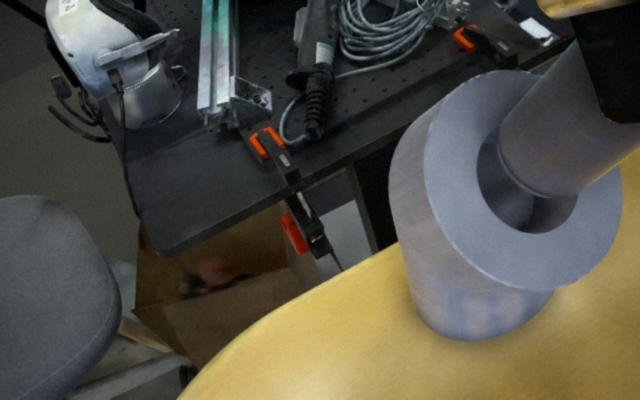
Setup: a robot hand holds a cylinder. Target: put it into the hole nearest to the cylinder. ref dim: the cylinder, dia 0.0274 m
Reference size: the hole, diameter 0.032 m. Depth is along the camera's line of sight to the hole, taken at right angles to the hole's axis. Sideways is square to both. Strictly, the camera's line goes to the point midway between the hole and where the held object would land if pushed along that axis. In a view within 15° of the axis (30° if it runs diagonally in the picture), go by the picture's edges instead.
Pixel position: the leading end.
(538, 157)

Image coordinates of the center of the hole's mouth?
(528, 175)

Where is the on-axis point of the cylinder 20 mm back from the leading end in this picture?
(582, 117)

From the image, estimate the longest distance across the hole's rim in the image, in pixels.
118 px

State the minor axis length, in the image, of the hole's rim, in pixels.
97 px

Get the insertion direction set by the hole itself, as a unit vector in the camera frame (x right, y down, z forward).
[-0.28, 0.21, 0.94]

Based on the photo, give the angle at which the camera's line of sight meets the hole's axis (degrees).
36.9°

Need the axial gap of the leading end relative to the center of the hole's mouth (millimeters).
5.0 mm

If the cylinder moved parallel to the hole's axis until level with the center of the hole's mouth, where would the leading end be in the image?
(527, 162)

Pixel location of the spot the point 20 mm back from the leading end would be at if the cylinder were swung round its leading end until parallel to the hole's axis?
(588, 135)

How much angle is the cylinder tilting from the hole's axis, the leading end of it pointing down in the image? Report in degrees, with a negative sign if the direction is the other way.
+12.8

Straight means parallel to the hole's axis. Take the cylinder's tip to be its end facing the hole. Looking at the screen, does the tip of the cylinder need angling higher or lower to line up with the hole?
Higher

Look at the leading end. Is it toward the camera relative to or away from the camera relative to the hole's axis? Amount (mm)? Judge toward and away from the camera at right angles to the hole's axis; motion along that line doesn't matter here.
away, 1.4 mm

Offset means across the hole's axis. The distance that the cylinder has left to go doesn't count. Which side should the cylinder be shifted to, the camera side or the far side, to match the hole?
The camera side, 1.4 mm.
